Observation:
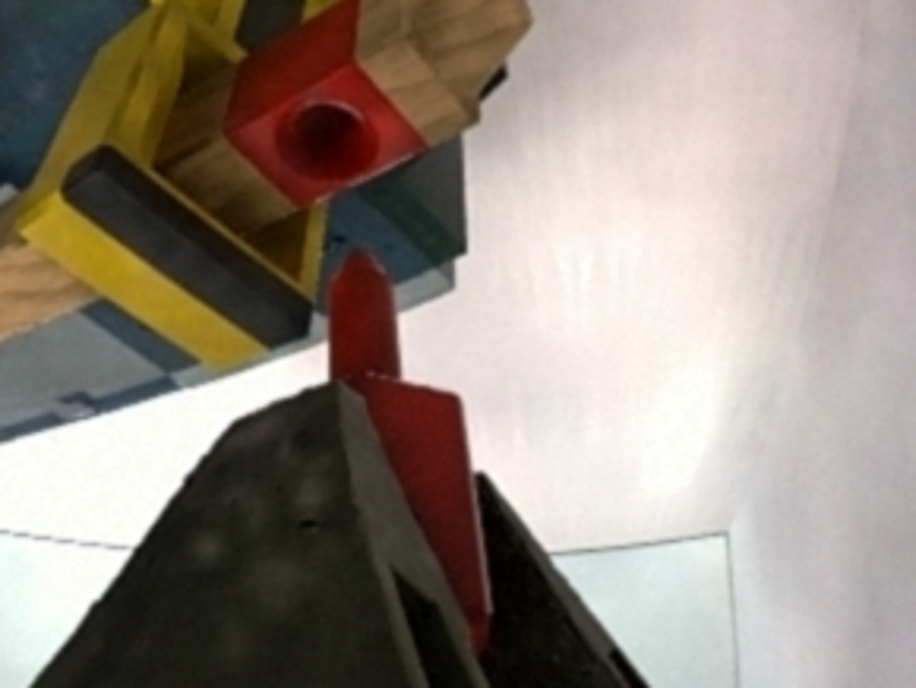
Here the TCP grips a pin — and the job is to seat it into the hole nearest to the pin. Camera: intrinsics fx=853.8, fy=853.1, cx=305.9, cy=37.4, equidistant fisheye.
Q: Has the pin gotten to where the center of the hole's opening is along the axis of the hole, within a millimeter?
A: no
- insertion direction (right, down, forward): [0.11, -0.57, 0.81]
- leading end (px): [359, 258]
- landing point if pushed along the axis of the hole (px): [366, 168]
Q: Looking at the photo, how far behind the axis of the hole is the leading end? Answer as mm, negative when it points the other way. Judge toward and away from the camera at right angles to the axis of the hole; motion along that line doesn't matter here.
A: 3
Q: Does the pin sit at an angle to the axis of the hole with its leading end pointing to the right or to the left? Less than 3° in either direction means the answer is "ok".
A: left
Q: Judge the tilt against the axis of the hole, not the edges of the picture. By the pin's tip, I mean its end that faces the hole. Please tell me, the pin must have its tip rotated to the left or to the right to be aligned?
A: To the right.
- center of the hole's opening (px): [326, 142]
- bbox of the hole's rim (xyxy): [278, 105, 374, 177]
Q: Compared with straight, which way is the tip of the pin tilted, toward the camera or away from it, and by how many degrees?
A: Away from the camera, 5°
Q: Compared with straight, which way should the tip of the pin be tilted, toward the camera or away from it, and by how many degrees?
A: Toward the camera, 5°
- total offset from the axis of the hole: 6 mm
